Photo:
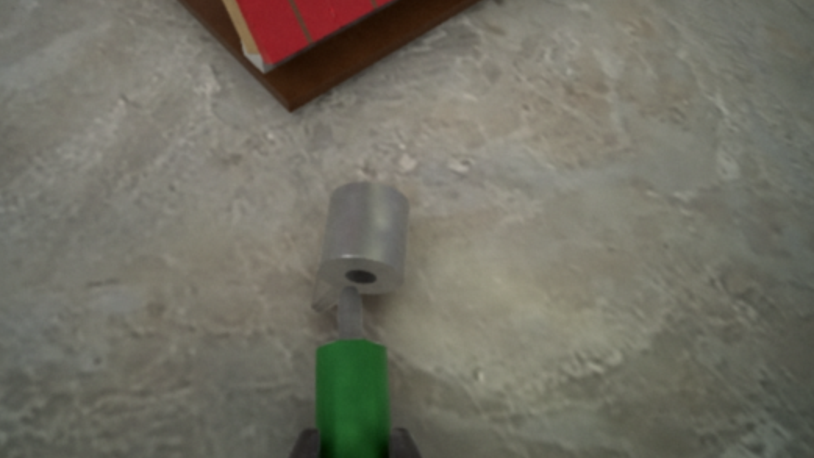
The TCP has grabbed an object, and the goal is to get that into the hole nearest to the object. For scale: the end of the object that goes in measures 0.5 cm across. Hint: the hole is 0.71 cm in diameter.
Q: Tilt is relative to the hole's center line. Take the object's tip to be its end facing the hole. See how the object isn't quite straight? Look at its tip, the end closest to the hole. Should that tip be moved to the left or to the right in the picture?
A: Right
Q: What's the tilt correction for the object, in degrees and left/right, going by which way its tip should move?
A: 8° right
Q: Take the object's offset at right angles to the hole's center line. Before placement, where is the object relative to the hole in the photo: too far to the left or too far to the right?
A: It's too far to the left.
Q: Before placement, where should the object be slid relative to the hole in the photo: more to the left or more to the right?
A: It should be slid more to the right.
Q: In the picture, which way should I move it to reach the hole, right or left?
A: right
